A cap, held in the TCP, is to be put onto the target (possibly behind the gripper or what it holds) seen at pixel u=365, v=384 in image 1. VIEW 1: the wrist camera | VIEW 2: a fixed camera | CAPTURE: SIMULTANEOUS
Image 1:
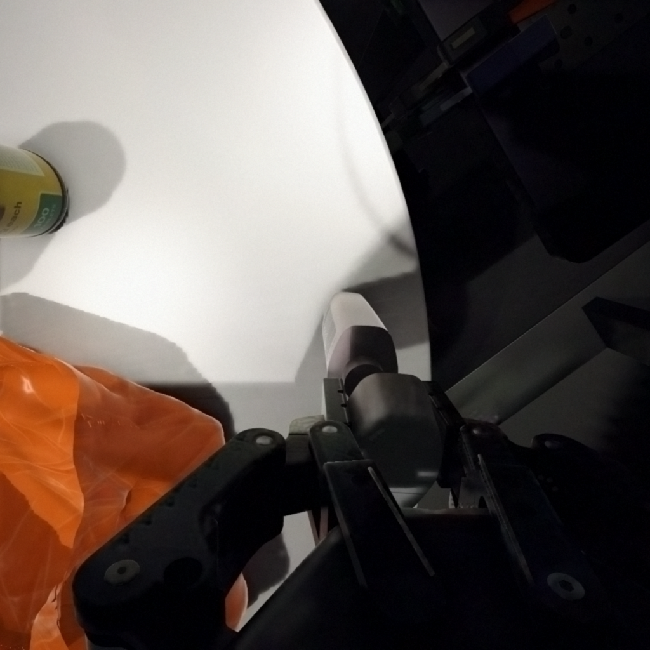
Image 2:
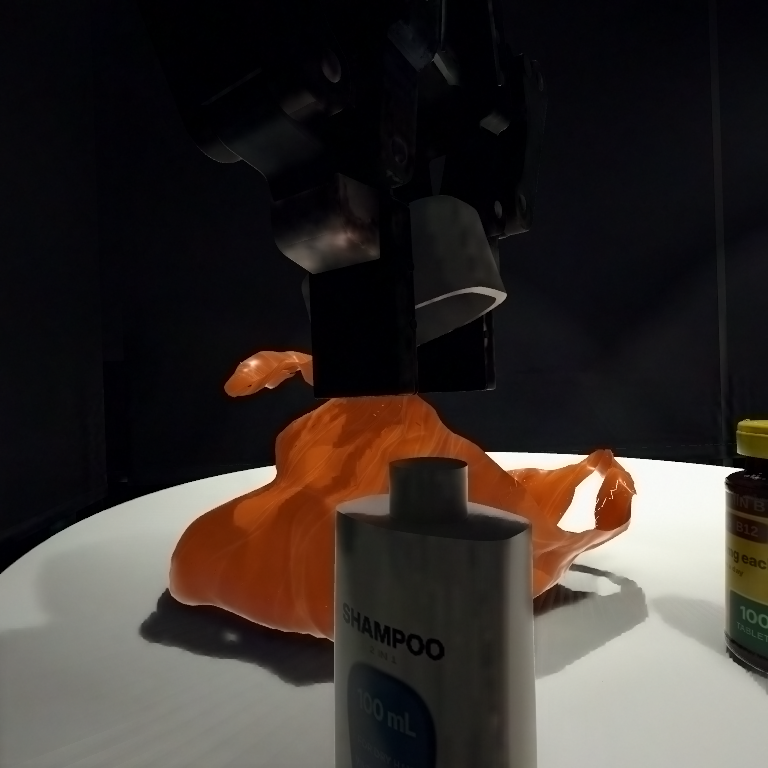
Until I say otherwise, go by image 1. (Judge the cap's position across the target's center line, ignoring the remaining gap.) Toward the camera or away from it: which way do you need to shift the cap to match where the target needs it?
Toward
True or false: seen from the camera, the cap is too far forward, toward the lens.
False
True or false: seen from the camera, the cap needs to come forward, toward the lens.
True
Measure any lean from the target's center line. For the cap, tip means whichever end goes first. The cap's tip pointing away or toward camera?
toward
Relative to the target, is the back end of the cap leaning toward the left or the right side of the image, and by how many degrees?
Toward the left side, 6 degrees
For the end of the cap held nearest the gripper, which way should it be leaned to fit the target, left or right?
right
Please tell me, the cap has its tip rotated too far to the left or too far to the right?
Too far to the right.
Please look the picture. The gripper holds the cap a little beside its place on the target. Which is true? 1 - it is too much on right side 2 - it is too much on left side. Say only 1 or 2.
1
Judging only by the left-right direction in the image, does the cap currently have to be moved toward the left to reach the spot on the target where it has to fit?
Yes
